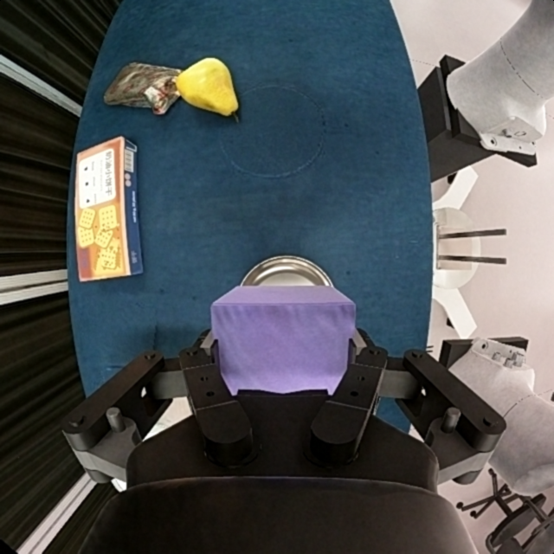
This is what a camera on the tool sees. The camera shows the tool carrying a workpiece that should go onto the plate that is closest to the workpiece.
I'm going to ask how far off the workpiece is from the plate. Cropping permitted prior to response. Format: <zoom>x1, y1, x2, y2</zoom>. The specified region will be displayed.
<zoom>150, 190, 380, 420</zoom>
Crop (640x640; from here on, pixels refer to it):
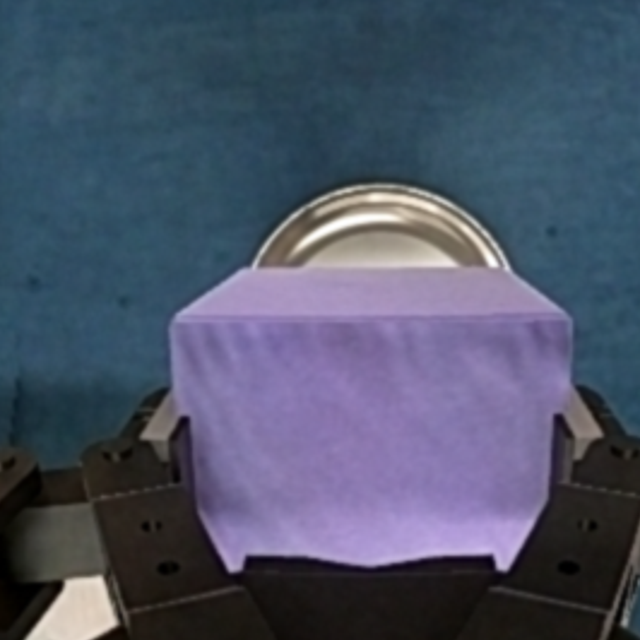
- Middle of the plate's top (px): (380, 332)
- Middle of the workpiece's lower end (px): (374, 401)
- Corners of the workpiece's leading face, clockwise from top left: (240, 267), (506, 265), (497, 518), (251, 519)
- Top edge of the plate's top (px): (380, 217)
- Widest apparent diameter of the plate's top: 229 px
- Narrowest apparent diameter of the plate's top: 221 px
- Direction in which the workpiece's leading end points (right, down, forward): [0.02, -0.09, 1.00]
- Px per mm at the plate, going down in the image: 2.1

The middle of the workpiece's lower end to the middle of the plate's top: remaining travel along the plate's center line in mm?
Unclear when looking along the axis: about 146 to 182 mm. A side view would help.
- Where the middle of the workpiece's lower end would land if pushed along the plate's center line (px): (376, 303)

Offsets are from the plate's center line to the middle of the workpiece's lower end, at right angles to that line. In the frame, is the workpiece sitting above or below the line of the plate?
Above

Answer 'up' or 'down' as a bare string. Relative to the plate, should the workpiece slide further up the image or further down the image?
down
